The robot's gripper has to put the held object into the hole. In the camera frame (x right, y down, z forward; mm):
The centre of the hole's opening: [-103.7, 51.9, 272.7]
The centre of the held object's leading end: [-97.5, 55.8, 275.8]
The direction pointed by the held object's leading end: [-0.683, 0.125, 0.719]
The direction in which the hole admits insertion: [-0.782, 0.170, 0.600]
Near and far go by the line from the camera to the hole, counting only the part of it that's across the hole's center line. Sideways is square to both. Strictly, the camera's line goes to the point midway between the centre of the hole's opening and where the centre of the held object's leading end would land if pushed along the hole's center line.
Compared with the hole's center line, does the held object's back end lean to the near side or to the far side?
near side
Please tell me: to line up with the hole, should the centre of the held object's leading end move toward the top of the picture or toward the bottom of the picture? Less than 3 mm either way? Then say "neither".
up
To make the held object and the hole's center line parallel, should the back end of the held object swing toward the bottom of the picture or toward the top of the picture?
up
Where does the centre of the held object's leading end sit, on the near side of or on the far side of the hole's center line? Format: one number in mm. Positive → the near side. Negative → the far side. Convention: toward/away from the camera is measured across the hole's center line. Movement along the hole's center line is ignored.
-6.5
